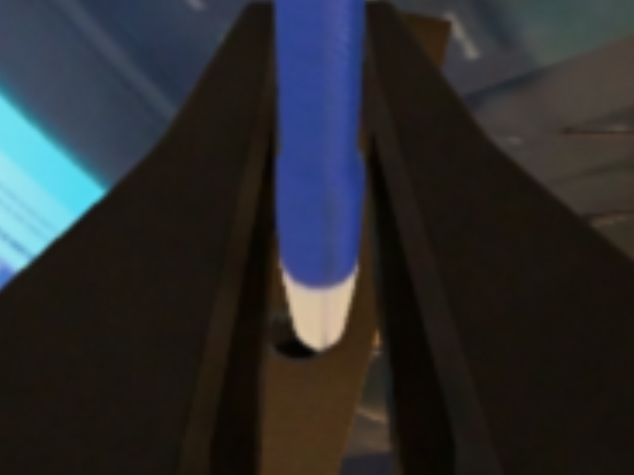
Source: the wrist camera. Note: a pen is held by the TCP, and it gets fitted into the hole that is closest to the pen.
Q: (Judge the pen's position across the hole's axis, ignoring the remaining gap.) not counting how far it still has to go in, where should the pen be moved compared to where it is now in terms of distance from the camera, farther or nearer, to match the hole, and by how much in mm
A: farther, 1 mm
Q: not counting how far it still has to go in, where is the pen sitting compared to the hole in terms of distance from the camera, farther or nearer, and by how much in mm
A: nearer, 1 mm
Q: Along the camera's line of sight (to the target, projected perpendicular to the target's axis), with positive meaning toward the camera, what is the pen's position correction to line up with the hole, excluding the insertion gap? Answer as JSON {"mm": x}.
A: {"mm": -1}
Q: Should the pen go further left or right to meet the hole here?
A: left
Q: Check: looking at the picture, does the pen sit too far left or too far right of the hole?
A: Too far right
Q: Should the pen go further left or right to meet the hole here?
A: left
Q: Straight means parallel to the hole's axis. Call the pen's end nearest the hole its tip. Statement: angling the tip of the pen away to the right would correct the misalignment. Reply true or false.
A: false
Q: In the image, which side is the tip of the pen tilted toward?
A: Right
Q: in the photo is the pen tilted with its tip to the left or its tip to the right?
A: right
